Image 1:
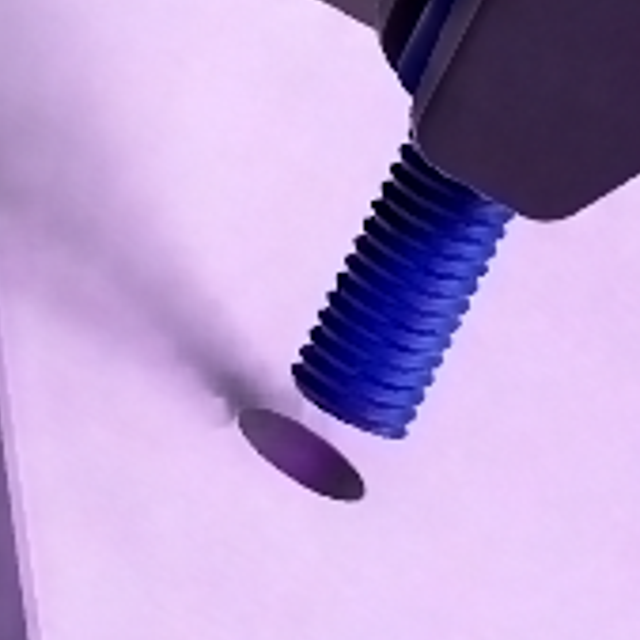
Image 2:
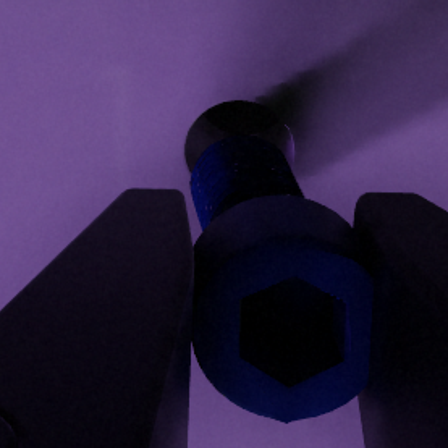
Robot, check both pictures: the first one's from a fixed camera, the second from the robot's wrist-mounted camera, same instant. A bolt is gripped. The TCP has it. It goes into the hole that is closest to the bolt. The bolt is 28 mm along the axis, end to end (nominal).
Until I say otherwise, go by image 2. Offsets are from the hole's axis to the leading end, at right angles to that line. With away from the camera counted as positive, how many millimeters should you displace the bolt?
-0.7 mm

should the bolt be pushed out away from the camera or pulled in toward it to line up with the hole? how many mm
pulled in toward the camera, 0.7 mm

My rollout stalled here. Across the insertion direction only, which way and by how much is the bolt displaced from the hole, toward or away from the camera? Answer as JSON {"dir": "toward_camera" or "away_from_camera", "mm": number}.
{"dir": "away_from_camera", "mm": 0.7}

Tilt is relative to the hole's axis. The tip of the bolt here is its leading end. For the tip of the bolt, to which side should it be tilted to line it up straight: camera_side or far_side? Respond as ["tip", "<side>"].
["tip", "camera_side"]

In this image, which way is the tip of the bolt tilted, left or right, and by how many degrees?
Left, 5 degrees

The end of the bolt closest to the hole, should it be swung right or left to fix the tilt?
It should be swung right.
